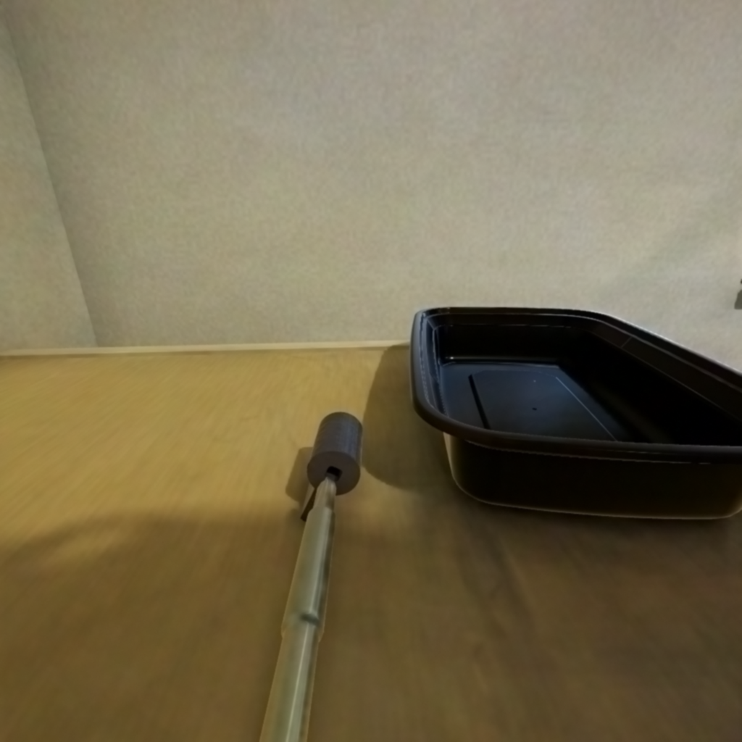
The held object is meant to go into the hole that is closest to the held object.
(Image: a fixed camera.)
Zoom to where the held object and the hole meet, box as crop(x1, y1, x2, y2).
crop(230, 390, 400, 560)
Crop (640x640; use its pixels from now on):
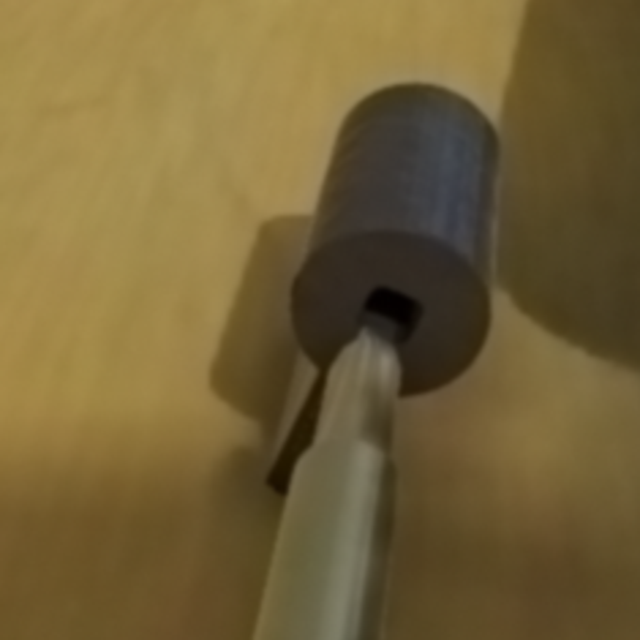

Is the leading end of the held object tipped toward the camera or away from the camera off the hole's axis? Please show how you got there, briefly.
If it were straight, the held object would be seen about 37° from end-on
It's seen about 28° from end-on
Its rear end leans 37 - 28 = 9° toward the camera, so its leading end points away from the camera
Answer: away

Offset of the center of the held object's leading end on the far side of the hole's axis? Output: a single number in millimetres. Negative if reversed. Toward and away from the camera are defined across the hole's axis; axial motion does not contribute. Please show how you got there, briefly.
Leading end at (371, 336), hole at (390, 315)
Gap along the axis ≈ 15.0 mm
Pushed straight in, it lands at (389, 241)
Its miss has a component of 73.3 px toward the camera
Scale that way ≈ 8.65 px/mm
Offset = 73.3 / 8.65 = 8.5 mm
Answer: -8.5

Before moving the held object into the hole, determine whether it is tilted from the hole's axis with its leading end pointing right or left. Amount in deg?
1 degree left

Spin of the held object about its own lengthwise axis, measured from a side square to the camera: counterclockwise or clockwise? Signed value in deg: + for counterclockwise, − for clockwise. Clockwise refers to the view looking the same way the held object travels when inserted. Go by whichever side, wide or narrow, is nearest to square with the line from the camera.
-33

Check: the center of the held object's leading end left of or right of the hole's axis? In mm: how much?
1.4 mm left

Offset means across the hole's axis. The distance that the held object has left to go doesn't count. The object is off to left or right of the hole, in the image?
Left

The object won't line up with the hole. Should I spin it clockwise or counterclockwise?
Spin it 14° counterclockwise.

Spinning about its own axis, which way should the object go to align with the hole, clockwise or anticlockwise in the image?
It should go anticlockwise.

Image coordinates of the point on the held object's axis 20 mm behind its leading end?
(348, 468)

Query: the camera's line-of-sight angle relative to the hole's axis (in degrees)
36

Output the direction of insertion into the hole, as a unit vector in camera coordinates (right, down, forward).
[0.01, -0.35, 0.94]

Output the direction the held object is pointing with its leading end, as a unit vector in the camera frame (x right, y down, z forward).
[-0.02, -0.21, 0.98]

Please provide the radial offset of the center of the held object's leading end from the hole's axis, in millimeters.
8.6
